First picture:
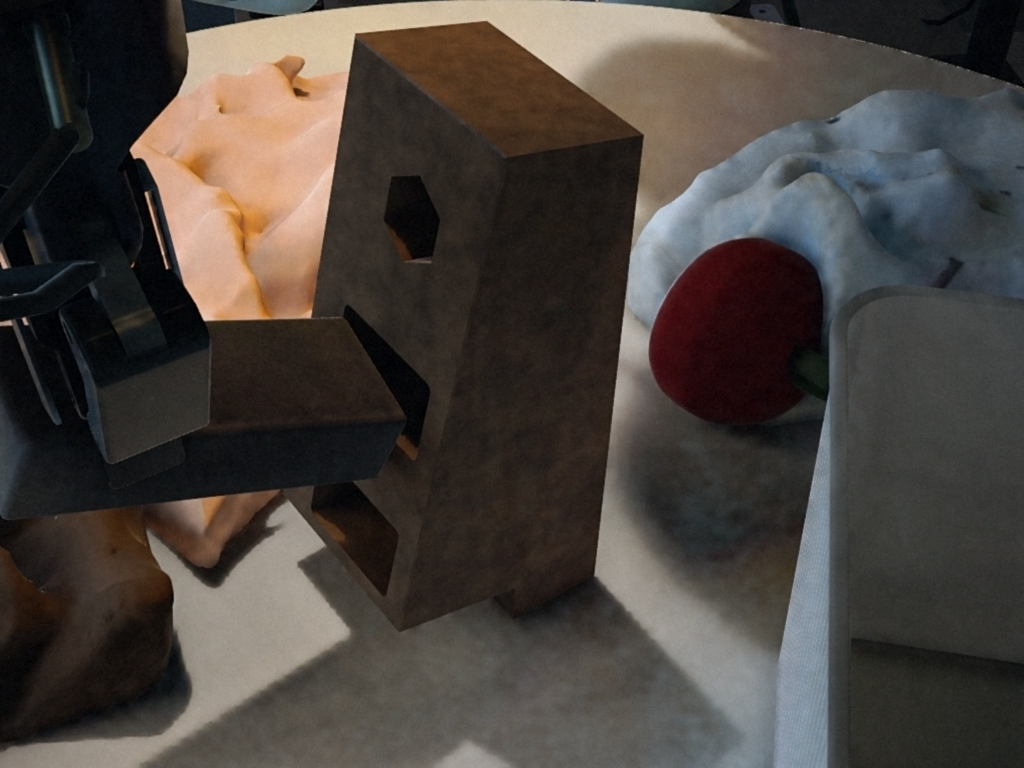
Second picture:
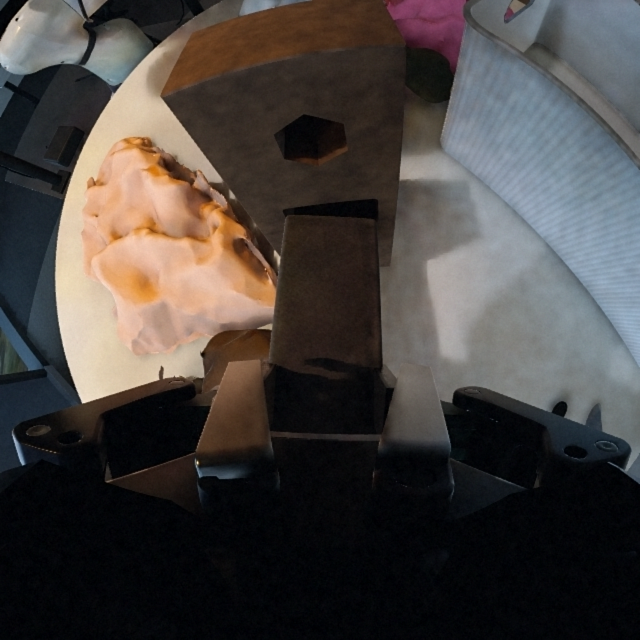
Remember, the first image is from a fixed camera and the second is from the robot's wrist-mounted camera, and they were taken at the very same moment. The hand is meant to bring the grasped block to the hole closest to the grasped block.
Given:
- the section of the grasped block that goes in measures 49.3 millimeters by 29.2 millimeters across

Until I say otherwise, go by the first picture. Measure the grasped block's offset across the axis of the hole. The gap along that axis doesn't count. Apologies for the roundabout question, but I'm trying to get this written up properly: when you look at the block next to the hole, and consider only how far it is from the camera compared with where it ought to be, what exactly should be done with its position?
Move it closer to the camera
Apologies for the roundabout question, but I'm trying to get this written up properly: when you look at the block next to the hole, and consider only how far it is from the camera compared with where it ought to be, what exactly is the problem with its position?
It's too far from the camera
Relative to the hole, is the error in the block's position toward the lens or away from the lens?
Away from the lens
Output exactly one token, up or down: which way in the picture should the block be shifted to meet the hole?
up
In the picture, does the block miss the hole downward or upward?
It misses downward in the picture.
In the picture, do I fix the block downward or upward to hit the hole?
Fix it upward in the picture.
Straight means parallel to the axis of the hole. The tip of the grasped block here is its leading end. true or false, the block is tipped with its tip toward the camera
false
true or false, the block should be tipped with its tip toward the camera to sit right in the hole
true
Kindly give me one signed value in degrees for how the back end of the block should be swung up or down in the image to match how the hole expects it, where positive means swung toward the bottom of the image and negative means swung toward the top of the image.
+9°
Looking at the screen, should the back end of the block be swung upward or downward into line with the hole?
downward
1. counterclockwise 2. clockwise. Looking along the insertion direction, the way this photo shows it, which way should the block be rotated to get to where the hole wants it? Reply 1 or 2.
1
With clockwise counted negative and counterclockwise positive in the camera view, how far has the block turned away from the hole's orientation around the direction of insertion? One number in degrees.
-10°
